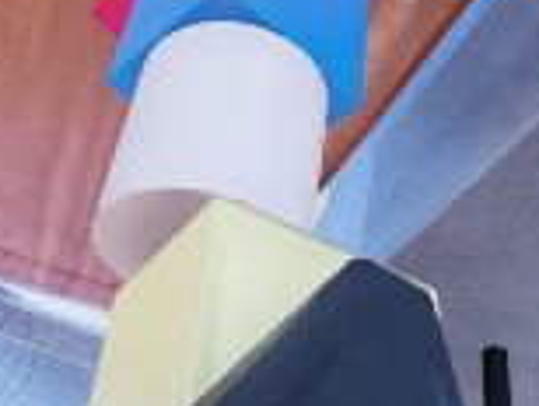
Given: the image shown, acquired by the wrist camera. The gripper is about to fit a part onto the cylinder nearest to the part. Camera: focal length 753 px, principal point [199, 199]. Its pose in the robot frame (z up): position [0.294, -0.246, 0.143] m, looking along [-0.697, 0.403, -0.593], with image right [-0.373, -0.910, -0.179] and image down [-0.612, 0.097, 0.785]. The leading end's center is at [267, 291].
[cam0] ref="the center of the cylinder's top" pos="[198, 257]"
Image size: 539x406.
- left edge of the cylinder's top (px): [89, 236]
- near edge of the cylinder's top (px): [205, 189]
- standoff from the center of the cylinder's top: 3.4 mm
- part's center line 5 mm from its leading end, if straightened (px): [262, 326]
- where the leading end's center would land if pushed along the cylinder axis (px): [270, 268]
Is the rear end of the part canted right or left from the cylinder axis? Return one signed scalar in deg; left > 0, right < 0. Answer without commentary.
-3
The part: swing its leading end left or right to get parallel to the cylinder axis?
right
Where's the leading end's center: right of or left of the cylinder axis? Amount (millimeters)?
right, 9.4 mm
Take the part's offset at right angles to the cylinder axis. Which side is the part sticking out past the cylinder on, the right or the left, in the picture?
right
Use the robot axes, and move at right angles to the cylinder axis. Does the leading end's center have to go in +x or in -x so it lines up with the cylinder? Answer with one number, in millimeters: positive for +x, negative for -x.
+3.7
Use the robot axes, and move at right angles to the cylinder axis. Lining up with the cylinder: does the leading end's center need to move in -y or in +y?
+y
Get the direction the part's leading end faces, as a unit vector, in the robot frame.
[0.01, 0.05, -1.00]
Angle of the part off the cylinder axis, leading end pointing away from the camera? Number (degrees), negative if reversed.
0
